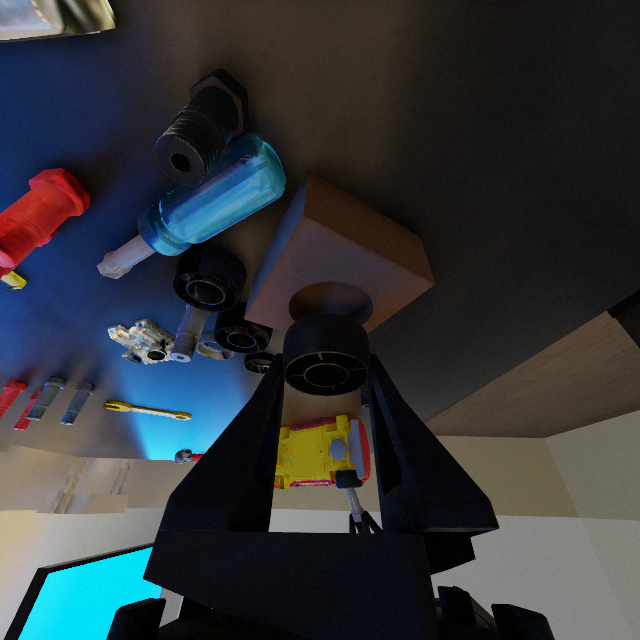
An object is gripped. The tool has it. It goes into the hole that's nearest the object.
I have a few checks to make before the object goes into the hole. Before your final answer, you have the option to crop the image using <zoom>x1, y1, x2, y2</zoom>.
<zoom>250, 230, 430, 410</zoom>
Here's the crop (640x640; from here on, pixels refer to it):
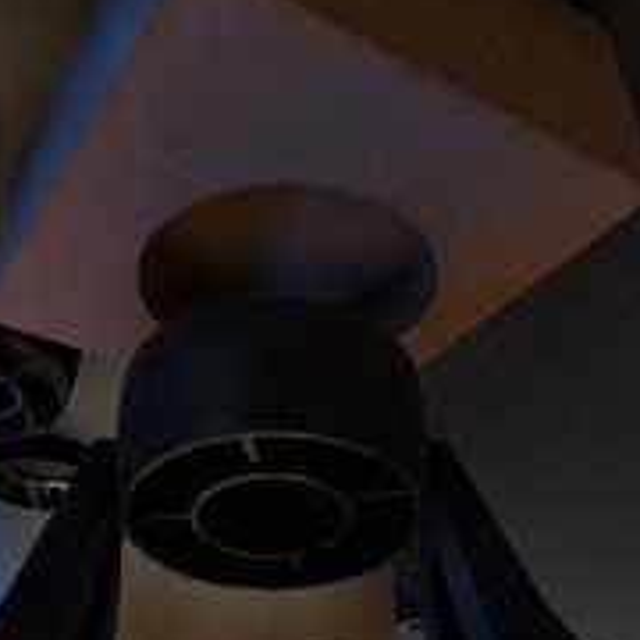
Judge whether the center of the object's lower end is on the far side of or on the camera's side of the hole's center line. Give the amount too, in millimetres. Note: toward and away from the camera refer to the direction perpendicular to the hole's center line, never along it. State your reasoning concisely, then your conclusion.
Leading end at [270, 394], hole at [286, 287]
Gap along the axis ≈ 16.4 mm
Pushed straight in, it lands at [271, 311]
Its miss has a component of 23.7 px away from the camera
Scale that way ≈ 3.59 px/mm
Offset = 23.7 / 3.59 = 6.6 mm
Answer: Far side, 6.6 mm
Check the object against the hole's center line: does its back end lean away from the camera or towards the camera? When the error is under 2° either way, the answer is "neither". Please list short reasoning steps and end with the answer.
Leading end at [270, 394]
20 mm back along its center line: [271, 503]
If it were straight, that would be at [269, 511]
The difference has a component of 6.9 px towards the camera
At about 2.85 px/mm, that's 6.9 / 2.85 = 2.4 mm
Its back end leans asin(2.4 / 20) = 7° that way, so its leading end points away from the camera
Answer: Towards
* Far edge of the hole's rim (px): [285, 368]
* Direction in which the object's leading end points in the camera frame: [0.01, -0.74, 0.68]
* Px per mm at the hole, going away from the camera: 3.7
